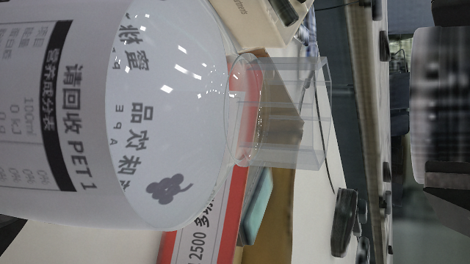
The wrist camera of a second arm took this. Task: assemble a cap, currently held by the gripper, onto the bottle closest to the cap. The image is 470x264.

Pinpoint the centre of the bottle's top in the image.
(323, 113)

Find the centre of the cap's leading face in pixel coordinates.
(417, 106)

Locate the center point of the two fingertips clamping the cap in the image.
(437, 111)

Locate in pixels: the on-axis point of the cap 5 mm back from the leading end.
(443, 106)

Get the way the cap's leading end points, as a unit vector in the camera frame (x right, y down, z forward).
[-0.89, 0.00, 0.45]

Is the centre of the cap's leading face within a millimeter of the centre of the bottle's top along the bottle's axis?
No

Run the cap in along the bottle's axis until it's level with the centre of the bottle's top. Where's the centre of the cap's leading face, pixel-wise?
(320, 104)

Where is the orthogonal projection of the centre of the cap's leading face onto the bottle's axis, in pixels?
(416, 116)

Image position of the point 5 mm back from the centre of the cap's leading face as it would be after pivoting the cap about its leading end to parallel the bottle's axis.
(443, 107)

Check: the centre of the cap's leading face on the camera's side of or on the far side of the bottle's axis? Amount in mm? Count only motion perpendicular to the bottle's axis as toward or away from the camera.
Camera's side, 3 mm

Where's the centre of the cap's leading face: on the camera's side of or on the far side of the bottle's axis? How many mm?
Camera's side, 3 mm

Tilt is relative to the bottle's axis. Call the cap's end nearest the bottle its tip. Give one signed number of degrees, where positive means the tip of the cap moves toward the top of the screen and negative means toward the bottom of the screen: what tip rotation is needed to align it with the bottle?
3

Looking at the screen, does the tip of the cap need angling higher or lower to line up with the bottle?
Higher

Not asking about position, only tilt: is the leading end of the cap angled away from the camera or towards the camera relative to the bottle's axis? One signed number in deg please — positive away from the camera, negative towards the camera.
5

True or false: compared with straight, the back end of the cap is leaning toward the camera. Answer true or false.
true
